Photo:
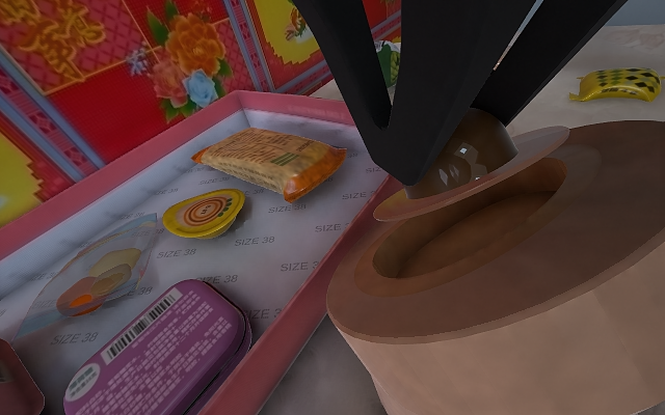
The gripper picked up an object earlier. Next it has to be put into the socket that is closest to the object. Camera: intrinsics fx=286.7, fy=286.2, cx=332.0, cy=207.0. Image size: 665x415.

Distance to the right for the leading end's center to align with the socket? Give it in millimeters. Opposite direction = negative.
-5.7
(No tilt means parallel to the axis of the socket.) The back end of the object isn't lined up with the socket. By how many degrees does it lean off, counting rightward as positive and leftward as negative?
+6.1°
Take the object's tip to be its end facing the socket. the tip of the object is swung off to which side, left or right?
left
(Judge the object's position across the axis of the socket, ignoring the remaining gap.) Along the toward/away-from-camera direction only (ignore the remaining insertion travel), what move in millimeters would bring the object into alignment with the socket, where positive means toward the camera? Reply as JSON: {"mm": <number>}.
{"mm": 3.0}
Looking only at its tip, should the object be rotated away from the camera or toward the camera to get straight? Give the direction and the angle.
Away from the camera, 3.3°
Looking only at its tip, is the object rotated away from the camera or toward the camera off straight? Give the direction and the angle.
Toward the camera, 3.3°
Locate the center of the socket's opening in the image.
(456, 213)
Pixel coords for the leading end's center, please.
(460, 175)
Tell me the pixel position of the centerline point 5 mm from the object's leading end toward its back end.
(452, 158)
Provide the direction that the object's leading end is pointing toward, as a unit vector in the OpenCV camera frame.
[0.46, 0.88, 0.11]
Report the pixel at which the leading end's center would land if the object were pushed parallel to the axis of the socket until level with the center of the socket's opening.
(475, 199)
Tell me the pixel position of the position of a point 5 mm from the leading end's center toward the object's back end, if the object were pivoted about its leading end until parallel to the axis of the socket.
(451, 159)
